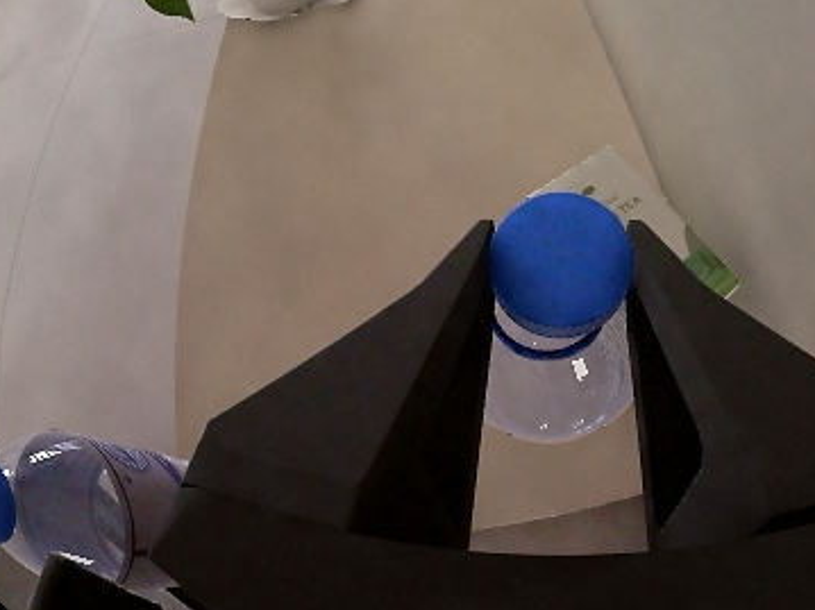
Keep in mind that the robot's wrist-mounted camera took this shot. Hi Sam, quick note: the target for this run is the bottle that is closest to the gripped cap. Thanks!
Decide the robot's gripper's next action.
Tilt the gripped cap's upper end 5° away from the camera, pivoting on its lower end. Shift the gripped cap 3 mm left and 2 mm toward the camera. Then slide it straight on.
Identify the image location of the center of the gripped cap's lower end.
(560, 272)
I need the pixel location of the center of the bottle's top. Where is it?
(546, 285)
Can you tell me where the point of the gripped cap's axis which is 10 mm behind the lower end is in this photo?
(561, 259)
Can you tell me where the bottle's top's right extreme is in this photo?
(605, 285)
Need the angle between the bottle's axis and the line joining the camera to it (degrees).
18
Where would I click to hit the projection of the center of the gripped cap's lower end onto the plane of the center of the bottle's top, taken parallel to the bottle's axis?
(560, 278)
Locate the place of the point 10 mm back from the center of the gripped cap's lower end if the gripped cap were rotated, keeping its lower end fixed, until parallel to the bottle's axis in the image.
(560, 255)
